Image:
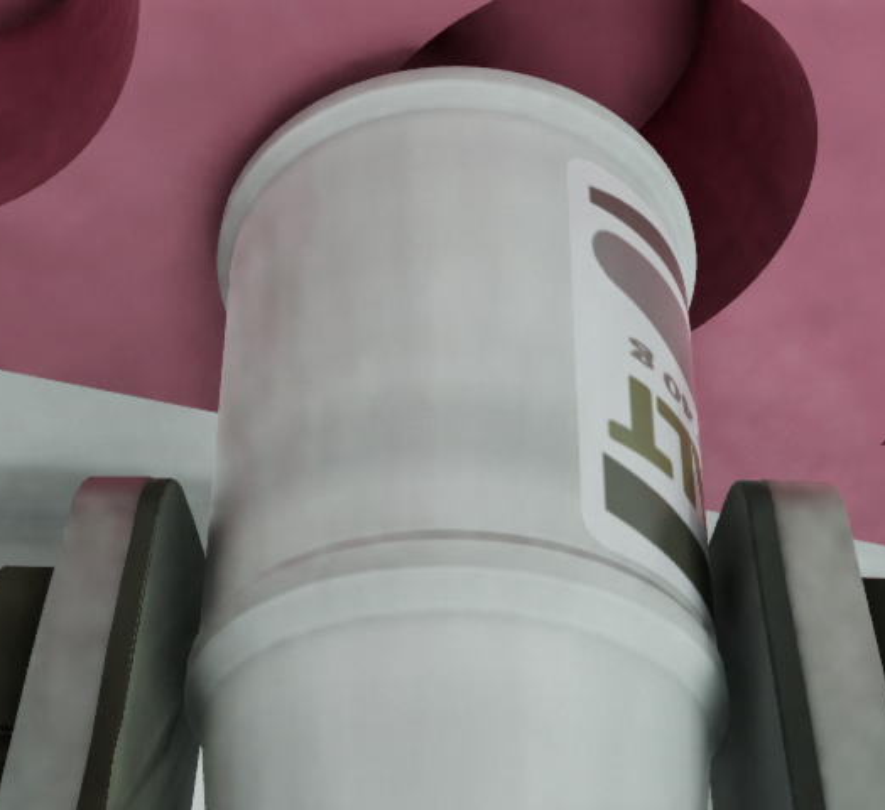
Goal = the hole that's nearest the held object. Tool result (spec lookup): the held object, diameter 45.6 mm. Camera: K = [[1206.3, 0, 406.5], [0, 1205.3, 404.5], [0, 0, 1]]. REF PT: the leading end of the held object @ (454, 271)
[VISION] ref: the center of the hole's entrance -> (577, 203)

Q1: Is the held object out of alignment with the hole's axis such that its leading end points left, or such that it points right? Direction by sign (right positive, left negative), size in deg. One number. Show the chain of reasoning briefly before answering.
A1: Leading end at (454, 271)
50 mm back along its center line: (444, 742)
If it were straight, that would be at (572, 729)
The difference has a component of 123.6 px left
At about 14.43 px/mm, that's 123.6 / 14.43 = 8.6 mm
Its rear end leans asin(8.6 / 50) = 10° that way, so its leading end points right
=> 10
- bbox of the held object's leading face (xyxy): [222, 62, 691, 429]
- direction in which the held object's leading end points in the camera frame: [0.04, -0.72, 0.69]
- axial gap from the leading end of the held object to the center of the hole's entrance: 4.8 mm
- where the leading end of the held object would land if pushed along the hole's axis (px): (446, 241)
